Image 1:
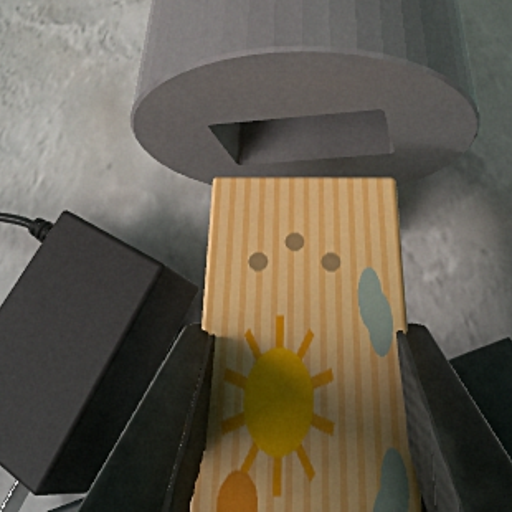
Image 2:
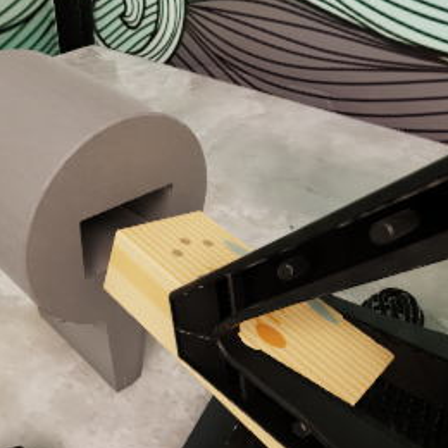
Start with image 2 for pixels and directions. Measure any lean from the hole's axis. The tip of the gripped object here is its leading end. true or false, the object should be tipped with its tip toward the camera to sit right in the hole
false

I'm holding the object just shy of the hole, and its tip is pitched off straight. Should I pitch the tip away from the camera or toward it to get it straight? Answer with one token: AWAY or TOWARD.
AWAY

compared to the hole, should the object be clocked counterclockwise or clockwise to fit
counterclockwise

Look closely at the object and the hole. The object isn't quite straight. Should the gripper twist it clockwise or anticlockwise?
anticlockwise

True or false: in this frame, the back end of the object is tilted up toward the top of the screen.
False

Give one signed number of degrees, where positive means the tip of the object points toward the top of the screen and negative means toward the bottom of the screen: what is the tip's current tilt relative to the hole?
4

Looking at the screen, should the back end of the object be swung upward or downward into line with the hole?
upward
